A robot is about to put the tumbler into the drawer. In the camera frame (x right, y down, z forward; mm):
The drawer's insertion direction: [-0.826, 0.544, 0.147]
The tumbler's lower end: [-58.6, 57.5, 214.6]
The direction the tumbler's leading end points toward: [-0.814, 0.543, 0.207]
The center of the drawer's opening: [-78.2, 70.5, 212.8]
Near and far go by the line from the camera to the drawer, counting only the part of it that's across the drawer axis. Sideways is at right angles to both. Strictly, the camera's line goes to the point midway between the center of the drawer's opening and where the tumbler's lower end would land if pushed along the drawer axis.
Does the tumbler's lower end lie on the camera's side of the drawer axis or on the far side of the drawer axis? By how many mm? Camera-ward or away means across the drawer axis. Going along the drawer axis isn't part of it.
5 mm to the far side
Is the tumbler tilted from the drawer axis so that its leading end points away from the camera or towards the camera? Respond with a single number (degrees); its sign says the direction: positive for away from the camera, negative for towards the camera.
+4
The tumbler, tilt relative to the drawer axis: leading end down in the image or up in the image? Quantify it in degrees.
0 degrees
